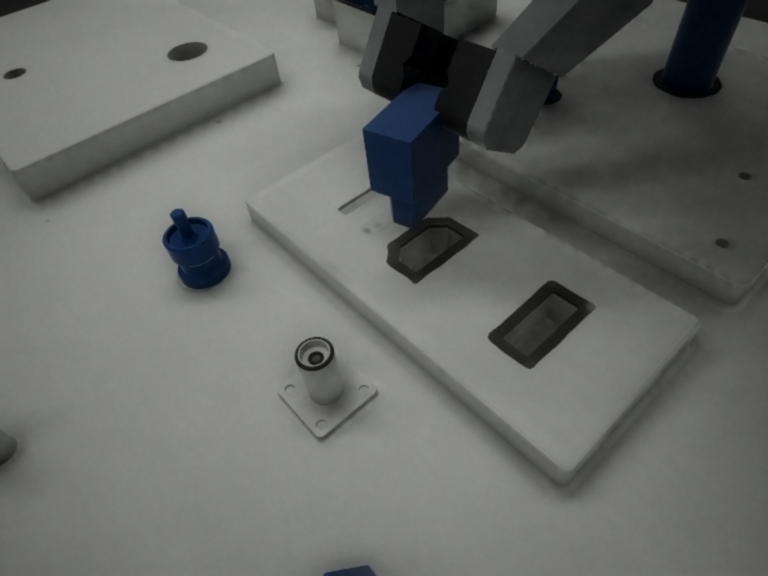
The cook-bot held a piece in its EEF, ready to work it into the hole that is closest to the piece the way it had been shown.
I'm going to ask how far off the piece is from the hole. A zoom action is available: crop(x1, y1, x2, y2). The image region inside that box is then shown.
crop(260, 10, 560, 310)
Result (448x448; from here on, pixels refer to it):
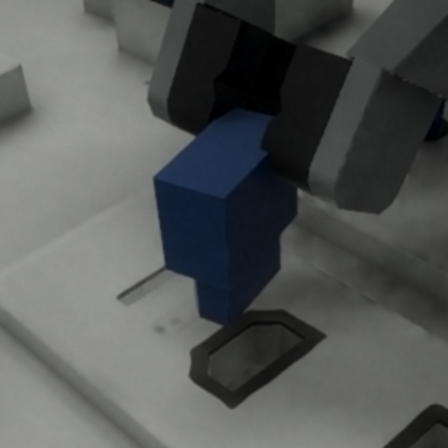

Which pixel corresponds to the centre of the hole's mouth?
(250, 350)

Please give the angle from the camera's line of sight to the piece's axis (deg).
49°

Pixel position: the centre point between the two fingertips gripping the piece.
(257, 171)

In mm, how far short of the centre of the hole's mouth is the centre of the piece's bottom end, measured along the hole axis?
11.1 mm

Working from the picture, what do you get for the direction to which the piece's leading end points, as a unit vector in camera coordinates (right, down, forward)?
[0.10, 0.64, 0.76]

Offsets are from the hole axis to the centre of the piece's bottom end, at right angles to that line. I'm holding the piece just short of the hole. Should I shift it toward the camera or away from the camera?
I should shift it toward the camera.

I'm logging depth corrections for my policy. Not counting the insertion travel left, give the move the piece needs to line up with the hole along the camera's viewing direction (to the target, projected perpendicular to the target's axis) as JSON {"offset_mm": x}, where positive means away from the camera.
{"offset_mm": -3.5}

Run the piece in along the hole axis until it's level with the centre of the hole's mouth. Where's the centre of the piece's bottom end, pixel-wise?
(238, 337)
